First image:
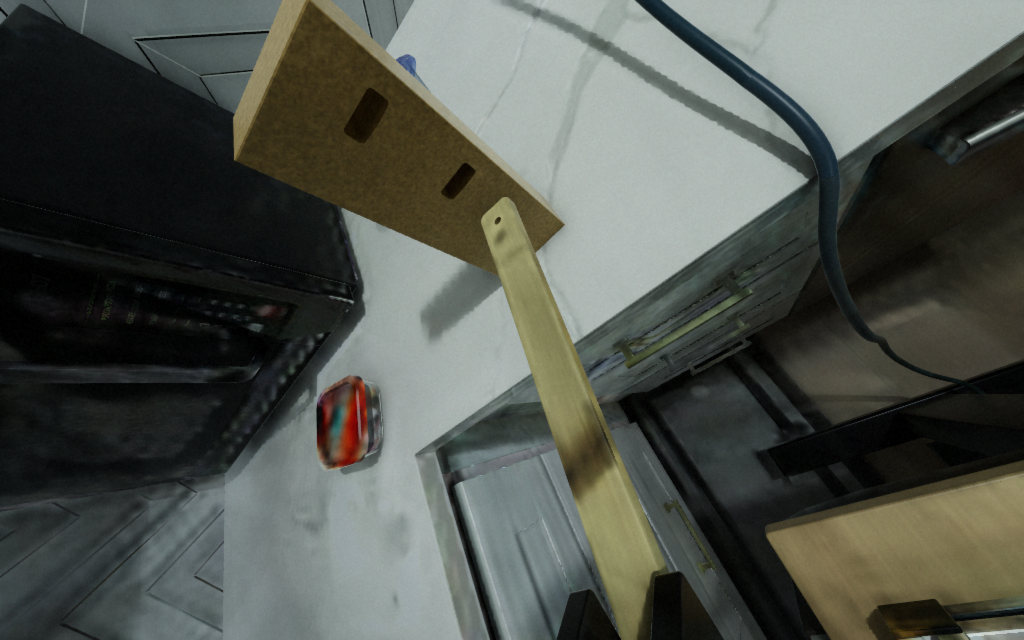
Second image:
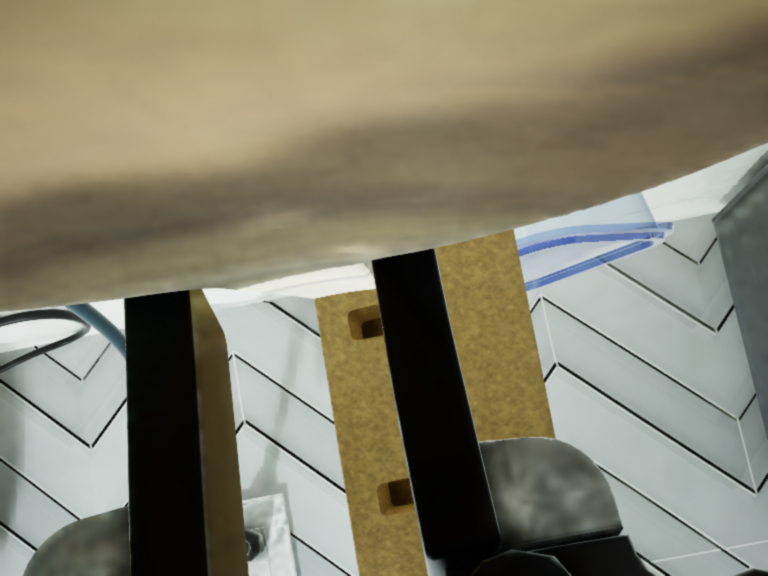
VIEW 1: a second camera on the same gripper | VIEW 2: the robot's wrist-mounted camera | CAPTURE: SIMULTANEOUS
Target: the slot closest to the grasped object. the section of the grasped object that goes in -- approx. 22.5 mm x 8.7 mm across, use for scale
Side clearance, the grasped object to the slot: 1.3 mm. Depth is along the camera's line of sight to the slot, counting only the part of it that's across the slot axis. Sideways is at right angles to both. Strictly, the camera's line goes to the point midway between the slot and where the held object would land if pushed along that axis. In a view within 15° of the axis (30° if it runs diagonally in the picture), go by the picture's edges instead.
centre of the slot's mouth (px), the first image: [458, 182]
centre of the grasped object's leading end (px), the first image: [496, 209]
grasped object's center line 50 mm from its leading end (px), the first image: [519, 268]
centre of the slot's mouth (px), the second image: [383, 319]
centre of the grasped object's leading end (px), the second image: [342, 280]
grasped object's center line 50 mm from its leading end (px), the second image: [336, 274]
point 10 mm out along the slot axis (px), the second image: [380, 315]
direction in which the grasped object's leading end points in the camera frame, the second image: [-0.01, 0.03, 1.00]
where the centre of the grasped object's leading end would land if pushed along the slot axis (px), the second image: [355, 293]
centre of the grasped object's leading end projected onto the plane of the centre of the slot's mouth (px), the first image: [478, 181]
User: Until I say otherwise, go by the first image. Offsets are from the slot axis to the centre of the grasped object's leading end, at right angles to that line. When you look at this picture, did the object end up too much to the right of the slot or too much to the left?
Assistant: right
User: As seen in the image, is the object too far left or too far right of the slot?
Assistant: Too far right
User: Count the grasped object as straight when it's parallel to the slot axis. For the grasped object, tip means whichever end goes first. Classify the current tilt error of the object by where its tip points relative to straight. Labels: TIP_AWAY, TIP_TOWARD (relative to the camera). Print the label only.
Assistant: TIP_AWAY
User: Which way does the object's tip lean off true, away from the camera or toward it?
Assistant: Away
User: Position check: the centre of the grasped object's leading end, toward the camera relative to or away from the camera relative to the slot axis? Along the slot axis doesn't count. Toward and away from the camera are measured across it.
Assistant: away
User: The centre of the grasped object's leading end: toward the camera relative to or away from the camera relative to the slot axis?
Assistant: away
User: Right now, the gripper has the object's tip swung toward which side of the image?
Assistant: Right
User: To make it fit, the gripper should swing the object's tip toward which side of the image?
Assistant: Left
